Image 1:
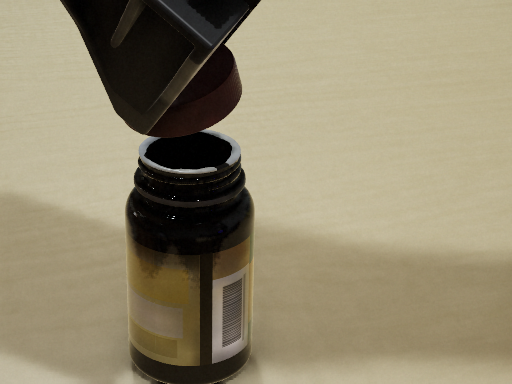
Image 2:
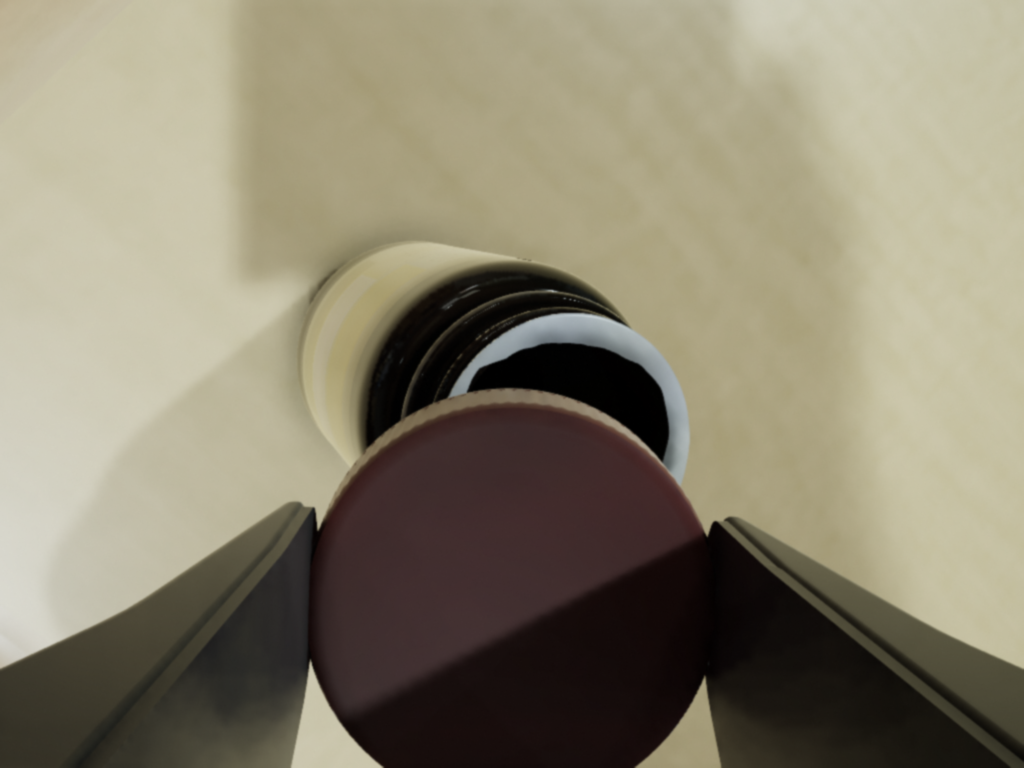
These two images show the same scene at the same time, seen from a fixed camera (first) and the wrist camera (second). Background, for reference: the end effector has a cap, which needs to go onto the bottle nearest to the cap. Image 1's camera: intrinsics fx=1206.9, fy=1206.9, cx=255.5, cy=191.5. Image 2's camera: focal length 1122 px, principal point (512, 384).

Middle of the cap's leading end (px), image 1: (181, 98)
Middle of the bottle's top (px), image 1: (189, 149)
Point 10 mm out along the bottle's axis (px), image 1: (189, 123)
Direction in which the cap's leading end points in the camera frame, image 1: [0.17, 0.75, 0.64]
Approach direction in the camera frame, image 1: [-0.02, 0.88, 0.47]
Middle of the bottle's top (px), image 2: (568, 449)
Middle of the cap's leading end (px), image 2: (508, 580)
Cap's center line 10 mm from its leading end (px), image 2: (512, 607)
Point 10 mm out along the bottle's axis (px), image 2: (598, 466)
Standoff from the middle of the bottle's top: 27.3 mm
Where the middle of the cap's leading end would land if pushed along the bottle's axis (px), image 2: (440, 510)
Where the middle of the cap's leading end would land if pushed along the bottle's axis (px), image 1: (182, 173)
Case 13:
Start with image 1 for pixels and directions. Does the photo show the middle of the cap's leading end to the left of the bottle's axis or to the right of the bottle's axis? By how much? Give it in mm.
Left, 2.6 mm
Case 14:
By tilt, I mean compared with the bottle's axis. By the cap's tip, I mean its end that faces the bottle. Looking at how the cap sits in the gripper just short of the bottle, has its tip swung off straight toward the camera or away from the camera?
Its tip has swung 12° away from the camera.
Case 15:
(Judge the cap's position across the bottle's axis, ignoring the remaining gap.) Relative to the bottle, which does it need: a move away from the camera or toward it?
away
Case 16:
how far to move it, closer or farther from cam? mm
farther, 18.6 mm
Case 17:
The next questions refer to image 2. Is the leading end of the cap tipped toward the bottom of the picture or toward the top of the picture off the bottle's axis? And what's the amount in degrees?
Down, 5 degrees
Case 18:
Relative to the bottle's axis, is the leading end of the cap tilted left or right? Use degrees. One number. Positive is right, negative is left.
16
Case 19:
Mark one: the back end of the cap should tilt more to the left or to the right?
right
